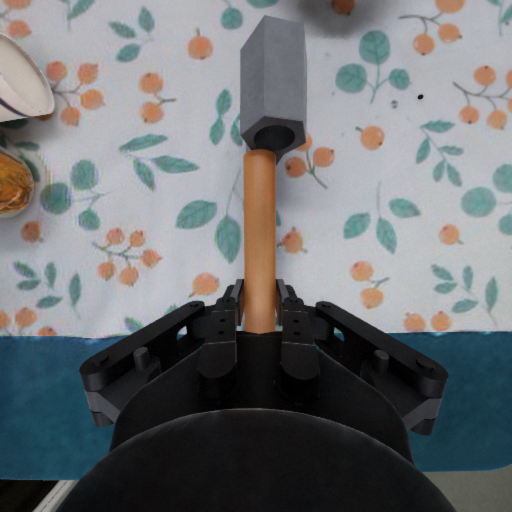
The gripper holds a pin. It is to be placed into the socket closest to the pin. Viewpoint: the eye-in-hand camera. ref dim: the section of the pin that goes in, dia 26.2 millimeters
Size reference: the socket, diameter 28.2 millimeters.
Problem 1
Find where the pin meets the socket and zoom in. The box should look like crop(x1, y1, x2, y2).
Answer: crop(190, 100, 370, 280)
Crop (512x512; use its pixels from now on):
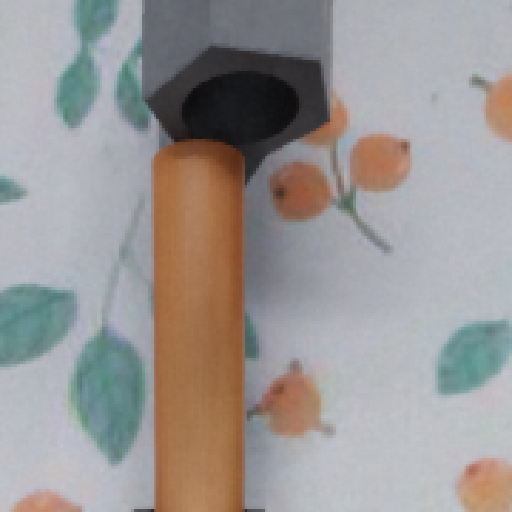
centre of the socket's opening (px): (239, 112)
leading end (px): (197, 159)
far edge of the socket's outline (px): (237, 144)
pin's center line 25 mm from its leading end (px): (197, 255)
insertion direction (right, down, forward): [0.01, -1.00, -0.02]
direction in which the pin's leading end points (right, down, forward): [-0.01, -0.99, -0.11]
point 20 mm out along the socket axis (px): (238, 197)
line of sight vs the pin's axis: 68°
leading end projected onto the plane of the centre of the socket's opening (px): (197, 153)
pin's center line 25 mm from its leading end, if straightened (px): (196, 252)
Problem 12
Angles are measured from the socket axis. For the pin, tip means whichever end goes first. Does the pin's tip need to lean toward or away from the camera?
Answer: It needs to lean away from the camera.
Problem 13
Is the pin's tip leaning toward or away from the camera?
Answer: It's leaning toward the camera.
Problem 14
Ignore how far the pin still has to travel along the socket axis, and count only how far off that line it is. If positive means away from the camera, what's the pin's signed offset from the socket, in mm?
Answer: +18 mm
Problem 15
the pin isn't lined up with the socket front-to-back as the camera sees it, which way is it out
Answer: back, away from the camera
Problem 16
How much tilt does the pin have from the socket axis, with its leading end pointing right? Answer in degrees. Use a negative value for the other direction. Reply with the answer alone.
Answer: 0
